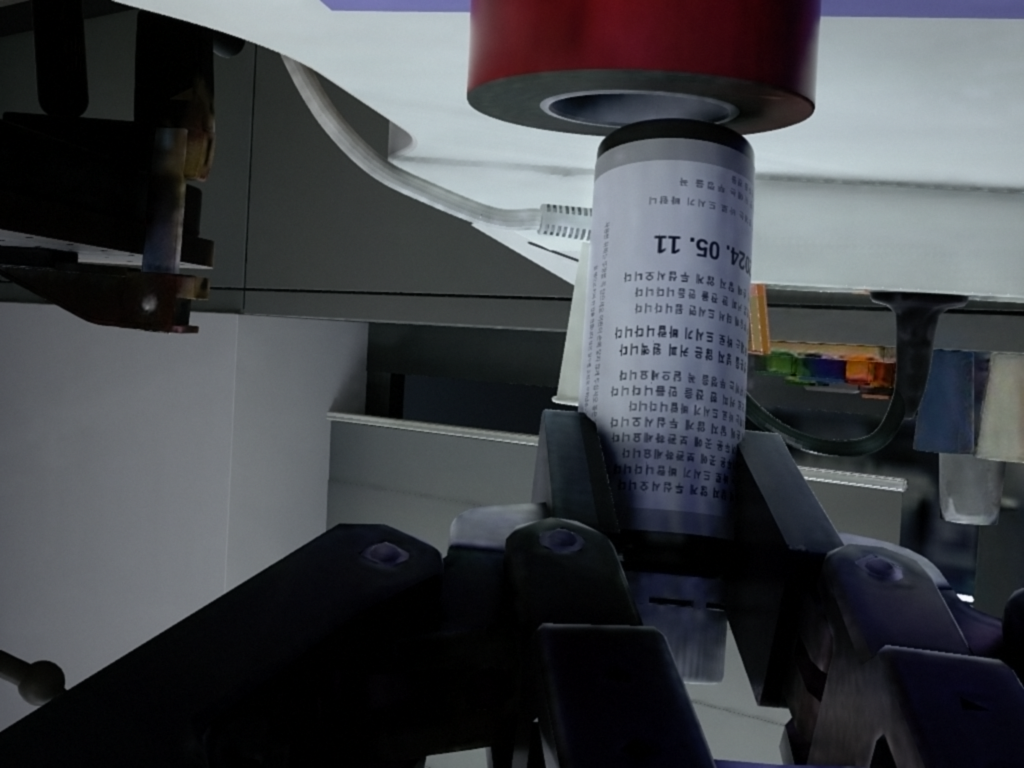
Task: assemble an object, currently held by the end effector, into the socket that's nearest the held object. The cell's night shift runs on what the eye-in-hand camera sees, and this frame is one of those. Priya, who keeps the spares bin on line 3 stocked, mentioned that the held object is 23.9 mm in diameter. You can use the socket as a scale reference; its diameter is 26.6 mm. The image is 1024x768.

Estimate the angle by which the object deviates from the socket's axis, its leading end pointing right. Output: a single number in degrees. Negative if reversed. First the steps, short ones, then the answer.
Leading end at [675, 147]
50 mm back along its center line: [657, 475]
If it were straight, that would be at [655, 475]
The difference has a component of 0.2 px right
At about 6.81 px/mm, that's 0.2 / 6.81 = 0.0 mm
Its back end leans asin(0.0 / 50) = 0° that way
=> 0
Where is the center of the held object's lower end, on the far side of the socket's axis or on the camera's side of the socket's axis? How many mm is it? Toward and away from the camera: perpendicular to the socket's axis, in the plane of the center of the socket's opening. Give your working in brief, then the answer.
Leading end at [675, 147], socket at [638, 111]
Gap along the axis ≈ 4.9 mm
Pushed straight in, it lands at [677, 114]
Its miss has a component of 1.5 px away from the camera
Scale that way ≈ 1.24 px/mm
Offset = 1.5 / 1.24 = 1.2 mm
=> Far side, 1.2 mm
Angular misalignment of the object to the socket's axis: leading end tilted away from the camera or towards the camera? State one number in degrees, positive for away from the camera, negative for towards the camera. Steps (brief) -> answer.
If it were straight, the object would be seen about 81° from end-on
It's seen about 67° from end-on
Its back end leans 81 - 67 = 14° towards the camera, so its leading end points away from the camera
=> 14
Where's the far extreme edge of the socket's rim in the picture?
[639, 126]
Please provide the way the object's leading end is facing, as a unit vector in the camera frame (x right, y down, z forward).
[0.08, -0.98, 0.20]
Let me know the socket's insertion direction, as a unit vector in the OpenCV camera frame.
[0.06, -1.00, -0.05]
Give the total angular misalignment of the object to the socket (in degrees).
15 deg
